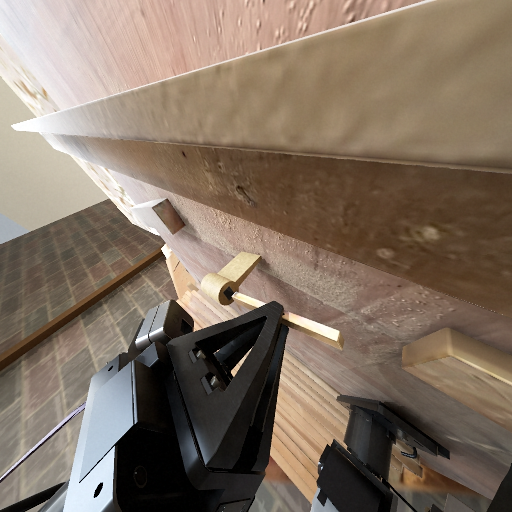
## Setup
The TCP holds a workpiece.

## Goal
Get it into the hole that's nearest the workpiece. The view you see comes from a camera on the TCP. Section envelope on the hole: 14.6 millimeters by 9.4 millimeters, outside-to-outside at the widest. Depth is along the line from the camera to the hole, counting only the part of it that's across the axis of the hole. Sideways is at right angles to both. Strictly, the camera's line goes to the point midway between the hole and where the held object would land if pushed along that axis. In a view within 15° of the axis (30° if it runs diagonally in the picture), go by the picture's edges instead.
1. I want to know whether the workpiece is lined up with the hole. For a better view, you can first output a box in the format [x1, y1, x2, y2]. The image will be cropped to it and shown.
[190, 250, 290, 350]
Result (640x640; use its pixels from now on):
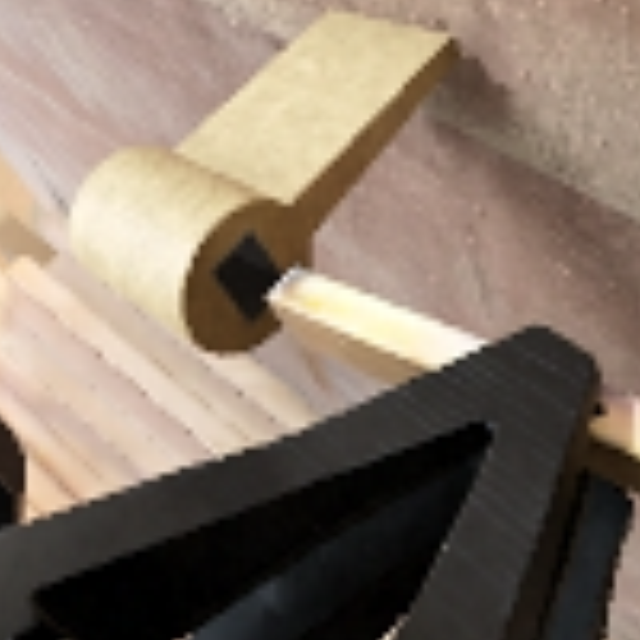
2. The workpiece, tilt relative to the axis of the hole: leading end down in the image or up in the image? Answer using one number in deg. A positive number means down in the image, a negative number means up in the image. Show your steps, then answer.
Leading end at (292, 303)
50 mm back along its center line: (543, 407)
If it were straight, that would be at (533, 438)
The difference has a component of 32.9 px up in the image
At about 7.97 px/mm, that's 32.9 / 7.97 = 4.1 mm
Its back end leans asin(4.1 / 50) = 5° that way, so its leading end points down in the image
Final answer: 5
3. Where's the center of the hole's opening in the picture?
(251, 277)
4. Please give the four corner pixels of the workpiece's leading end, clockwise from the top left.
(289, 263), (321, 309), (295, 343), (261, 297)
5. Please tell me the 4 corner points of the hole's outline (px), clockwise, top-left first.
(250, 231), (286, 282), (251, 323), (212, 273)
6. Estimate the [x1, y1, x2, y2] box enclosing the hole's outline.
[212, 231, 286, 323]
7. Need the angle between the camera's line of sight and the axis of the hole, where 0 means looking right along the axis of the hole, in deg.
43°
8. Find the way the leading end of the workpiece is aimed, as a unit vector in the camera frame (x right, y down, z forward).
[-0.75, -0.09, 0.65]
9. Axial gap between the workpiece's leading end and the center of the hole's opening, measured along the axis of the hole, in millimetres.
12.0 mm
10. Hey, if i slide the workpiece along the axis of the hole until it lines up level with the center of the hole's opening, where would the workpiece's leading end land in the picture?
(249, 279)
